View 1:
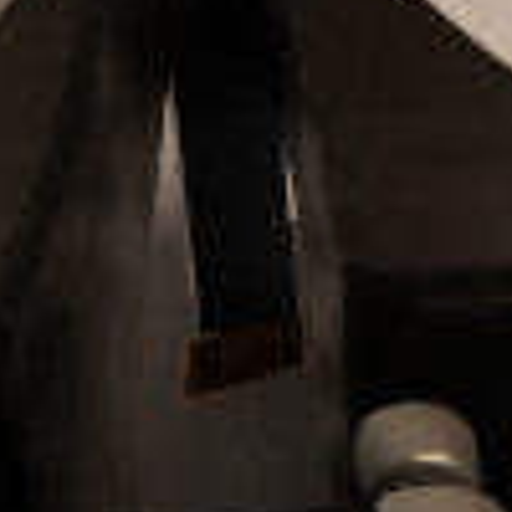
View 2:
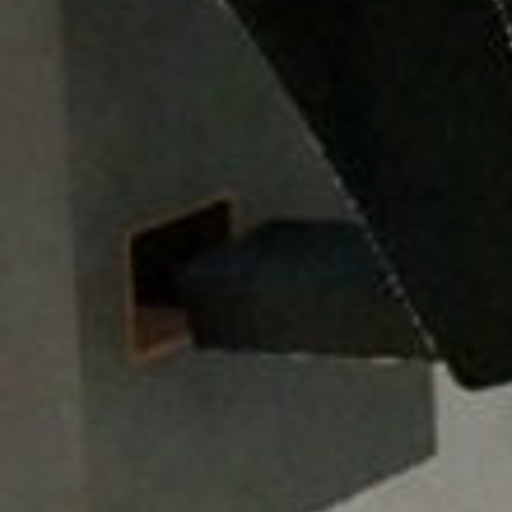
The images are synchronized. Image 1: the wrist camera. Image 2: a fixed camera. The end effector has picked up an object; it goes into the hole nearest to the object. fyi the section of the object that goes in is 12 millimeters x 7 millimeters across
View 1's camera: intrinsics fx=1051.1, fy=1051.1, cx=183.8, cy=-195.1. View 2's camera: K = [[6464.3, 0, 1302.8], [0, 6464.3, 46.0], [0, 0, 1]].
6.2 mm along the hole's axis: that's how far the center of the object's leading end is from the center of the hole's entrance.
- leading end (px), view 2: (232, 284)
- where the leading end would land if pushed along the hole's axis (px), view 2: (168, 277)
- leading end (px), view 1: (244, 307)
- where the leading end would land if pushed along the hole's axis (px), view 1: (261, 350)
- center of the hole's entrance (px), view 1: (244, 353)
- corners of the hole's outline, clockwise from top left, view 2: (129, 237), (230, 196), (235, 313), (136, 356)
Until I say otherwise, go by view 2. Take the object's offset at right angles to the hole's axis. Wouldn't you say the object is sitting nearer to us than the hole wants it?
Yes
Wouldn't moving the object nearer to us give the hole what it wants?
No
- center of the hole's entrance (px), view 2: (183, 275)
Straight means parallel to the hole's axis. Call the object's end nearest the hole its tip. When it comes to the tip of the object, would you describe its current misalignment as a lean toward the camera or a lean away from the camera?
Away
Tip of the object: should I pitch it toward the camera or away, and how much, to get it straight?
Toward, 16°
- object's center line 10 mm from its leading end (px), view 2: (314, 287)
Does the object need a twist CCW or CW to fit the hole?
It needs an 11° twist CW.
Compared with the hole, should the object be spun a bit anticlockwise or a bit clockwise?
clockwise
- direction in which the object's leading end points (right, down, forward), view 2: [-0.78, -0.01, 0.63]
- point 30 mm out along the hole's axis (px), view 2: (495, 306)
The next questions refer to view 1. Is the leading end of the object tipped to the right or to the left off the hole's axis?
left
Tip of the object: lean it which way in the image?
Right
